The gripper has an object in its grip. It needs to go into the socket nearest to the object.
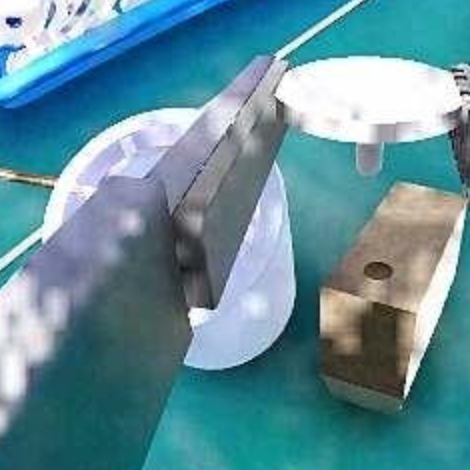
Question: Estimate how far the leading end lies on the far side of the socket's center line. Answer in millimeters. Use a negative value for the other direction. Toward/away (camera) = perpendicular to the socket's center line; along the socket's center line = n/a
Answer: 0
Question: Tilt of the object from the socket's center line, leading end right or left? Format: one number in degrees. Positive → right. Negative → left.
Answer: 2
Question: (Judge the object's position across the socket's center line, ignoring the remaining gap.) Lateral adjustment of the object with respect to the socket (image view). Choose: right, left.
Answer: Right
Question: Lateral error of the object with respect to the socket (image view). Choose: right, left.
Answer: Left
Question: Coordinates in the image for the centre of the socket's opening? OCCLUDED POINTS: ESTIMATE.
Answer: [378, 270]
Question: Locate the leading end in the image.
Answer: [368, 172]
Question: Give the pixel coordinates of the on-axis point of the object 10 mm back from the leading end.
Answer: [370, 119]
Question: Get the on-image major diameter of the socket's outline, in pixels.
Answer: 30 px
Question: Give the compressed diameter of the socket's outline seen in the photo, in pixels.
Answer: 18 px
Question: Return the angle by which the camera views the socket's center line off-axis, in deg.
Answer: 51°
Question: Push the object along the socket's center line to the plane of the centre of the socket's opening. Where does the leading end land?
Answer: [362, 270]
